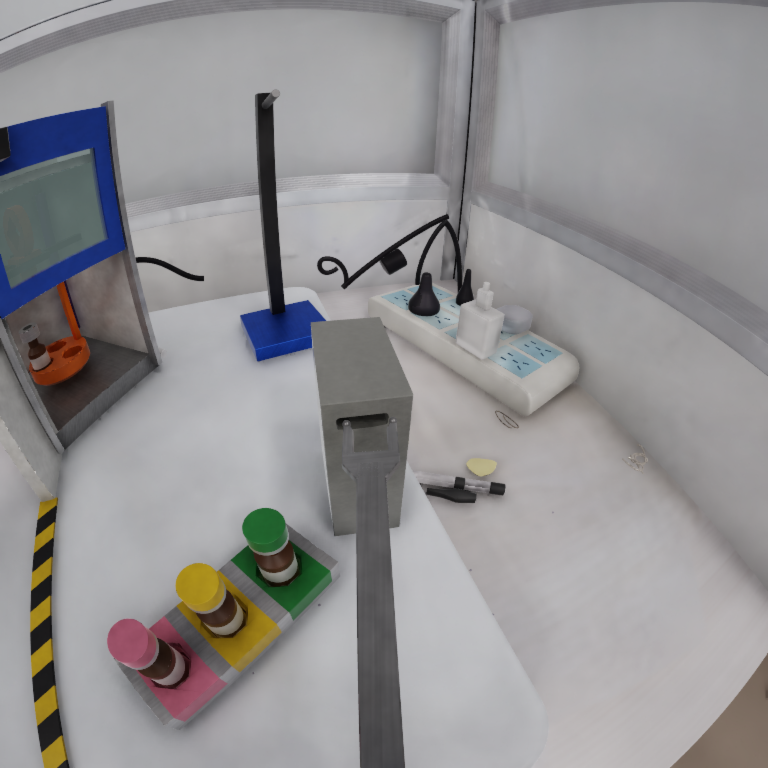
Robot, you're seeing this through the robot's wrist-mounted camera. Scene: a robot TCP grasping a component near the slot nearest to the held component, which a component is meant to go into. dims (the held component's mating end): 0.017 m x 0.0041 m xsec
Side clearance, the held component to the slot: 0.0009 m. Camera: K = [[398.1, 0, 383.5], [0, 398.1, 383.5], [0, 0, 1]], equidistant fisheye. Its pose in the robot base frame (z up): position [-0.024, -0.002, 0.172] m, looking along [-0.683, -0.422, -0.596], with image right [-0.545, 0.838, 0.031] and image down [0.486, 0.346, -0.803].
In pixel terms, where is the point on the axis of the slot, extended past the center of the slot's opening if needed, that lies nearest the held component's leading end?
[368, 444]
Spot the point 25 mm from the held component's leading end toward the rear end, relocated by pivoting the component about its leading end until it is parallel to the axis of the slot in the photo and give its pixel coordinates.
[386, 481]
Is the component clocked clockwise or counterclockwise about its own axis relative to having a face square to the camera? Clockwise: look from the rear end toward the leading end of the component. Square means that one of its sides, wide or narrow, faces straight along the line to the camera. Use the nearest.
counterclockwise
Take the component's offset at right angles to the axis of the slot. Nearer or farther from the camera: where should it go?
farther
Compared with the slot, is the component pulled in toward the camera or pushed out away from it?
Pulled in
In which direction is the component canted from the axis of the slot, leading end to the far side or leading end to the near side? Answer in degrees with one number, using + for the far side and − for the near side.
2
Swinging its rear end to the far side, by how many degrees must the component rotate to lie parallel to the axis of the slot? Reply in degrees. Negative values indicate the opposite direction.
2
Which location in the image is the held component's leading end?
[369, 420]
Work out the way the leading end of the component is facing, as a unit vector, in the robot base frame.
[-0.81, -0.58, 0.00]
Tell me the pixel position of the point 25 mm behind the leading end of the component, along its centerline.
[371, 482]
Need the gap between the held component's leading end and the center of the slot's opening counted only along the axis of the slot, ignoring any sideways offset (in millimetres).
11.4 mm
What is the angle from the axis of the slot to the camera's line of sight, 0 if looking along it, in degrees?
43 deg
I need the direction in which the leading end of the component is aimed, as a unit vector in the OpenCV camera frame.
[-0.04, -0.60, 0.80]
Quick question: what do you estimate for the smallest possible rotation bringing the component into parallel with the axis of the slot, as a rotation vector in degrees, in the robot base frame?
[0, 0, 9]
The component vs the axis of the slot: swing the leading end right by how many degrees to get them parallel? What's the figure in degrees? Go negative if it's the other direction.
-9
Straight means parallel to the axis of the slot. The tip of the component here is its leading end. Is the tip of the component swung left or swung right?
It's swung right.
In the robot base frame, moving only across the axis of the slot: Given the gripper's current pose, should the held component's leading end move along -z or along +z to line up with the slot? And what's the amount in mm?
-z, 10.7 mm
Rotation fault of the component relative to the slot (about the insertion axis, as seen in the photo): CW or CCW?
CCW
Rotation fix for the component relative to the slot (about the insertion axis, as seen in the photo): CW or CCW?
CW
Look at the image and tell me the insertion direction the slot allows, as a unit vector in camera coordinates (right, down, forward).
[-0.20, -0.59, 0.78]
